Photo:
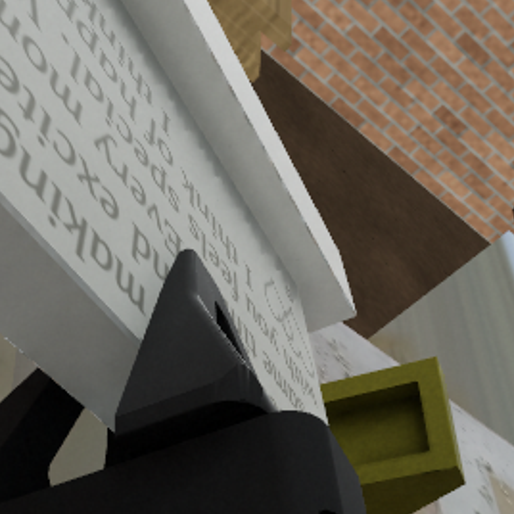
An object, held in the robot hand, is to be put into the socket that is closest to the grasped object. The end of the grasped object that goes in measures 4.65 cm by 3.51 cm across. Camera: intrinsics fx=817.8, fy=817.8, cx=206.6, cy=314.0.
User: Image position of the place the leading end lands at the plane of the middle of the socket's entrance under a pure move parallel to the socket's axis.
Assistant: [367, 431]
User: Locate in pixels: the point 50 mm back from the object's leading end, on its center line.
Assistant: [246, 228]
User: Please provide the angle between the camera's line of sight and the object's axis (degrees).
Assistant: 41.2°
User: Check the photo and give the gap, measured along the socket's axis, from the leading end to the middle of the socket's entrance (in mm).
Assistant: 102.6 mm
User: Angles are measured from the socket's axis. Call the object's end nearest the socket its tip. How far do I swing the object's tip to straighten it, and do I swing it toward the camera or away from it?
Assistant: 3.9°, toward the camera
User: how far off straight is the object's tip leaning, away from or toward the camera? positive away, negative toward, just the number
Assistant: +3.9°
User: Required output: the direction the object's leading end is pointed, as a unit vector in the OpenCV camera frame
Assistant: [0.43, 0.55, 0.72]
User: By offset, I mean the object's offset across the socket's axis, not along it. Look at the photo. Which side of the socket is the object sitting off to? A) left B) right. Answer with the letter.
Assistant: A
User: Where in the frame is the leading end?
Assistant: [294, 303]
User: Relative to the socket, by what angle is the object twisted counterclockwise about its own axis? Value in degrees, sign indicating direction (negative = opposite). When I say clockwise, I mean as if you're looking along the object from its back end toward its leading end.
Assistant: 6.0
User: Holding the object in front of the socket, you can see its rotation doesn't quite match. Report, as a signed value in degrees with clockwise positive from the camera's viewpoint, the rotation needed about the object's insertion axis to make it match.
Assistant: +6.0 degrees
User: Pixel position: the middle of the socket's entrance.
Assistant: [371, 426]
